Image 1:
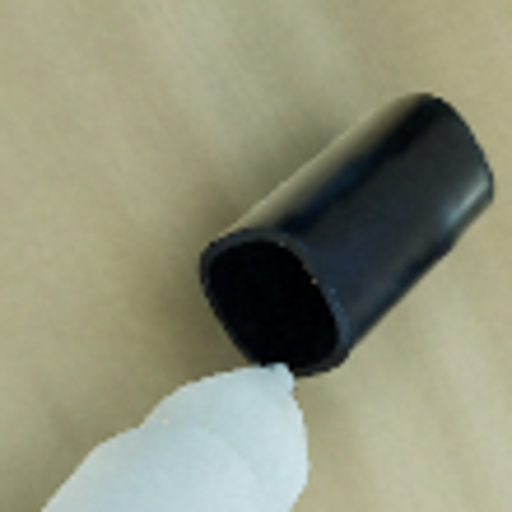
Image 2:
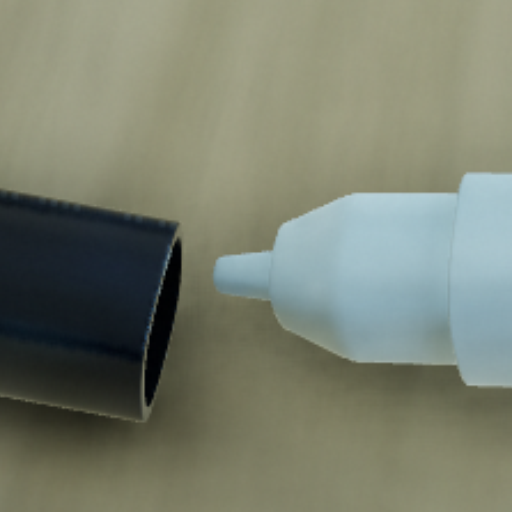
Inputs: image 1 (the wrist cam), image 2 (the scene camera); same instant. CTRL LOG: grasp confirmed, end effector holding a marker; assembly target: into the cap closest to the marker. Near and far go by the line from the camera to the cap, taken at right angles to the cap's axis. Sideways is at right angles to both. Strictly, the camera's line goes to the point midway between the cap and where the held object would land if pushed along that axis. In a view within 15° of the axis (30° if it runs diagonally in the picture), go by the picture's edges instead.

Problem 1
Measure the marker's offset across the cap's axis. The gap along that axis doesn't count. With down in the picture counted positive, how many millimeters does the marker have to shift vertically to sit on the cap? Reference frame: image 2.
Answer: 5 mm
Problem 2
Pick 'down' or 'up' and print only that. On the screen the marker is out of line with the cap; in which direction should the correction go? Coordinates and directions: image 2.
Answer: down
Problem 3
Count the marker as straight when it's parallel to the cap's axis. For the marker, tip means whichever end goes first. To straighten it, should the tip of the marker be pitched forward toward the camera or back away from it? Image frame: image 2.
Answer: The tip should be pitched forward toward the camera.
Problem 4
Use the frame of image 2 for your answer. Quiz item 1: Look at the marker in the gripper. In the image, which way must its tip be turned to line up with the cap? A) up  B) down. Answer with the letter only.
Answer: A
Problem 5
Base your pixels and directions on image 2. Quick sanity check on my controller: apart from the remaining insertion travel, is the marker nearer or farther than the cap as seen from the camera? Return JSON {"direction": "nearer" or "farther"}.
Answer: {"direction": "farther"}
